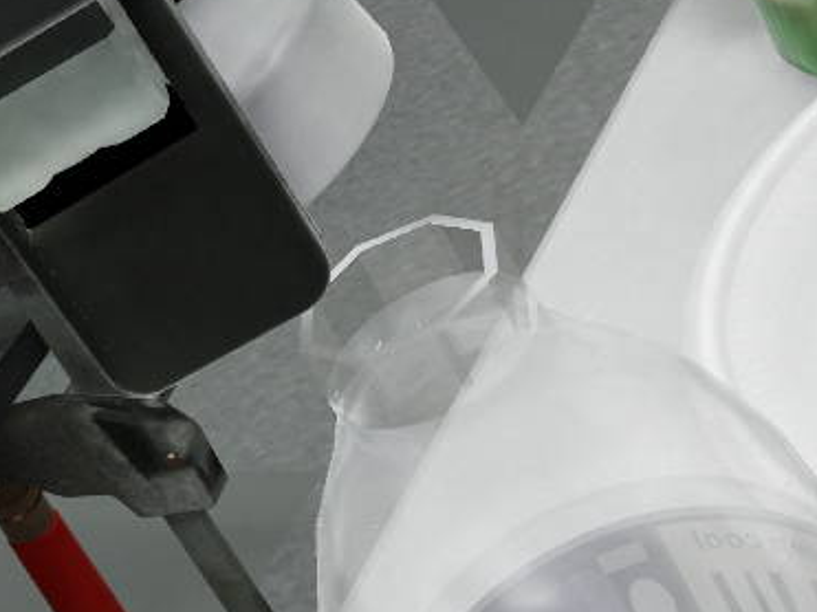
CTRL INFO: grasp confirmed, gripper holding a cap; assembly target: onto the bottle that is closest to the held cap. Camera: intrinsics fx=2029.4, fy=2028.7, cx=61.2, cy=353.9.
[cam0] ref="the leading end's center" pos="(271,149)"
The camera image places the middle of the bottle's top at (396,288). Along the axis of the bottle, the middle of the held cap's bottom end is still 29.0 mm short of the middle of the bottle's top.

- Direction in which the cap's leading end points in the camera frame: [0.69, 0.60, 0.41]
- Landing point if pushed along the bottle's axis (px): (406,373)
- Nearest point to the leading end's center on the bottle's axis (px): (269,72)

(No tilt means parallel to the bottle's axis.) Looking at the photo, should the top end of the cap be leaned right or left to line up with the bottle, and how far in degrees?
Right, 13°

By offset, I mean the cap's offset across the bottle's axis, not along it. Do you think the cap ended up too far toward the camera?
Yes

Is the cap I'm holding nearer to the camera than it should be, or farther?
It's nearer than it should be.
